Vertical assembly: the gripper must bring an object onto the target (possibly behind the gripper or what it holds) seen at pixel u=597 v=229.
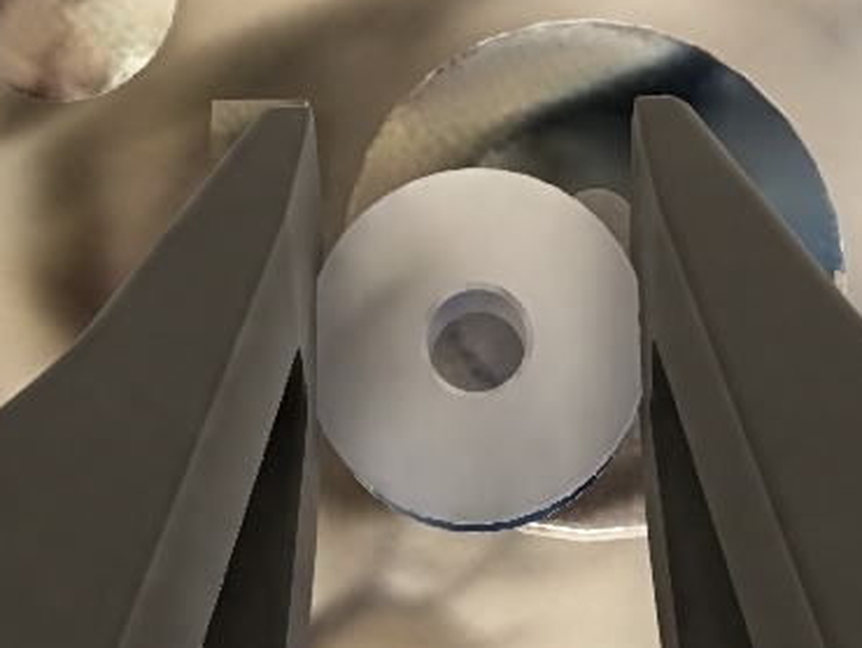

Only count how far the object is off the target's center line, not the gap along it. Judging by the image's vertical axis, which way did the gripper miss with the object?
Down
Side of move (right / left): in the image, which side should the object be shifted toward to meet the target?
Right
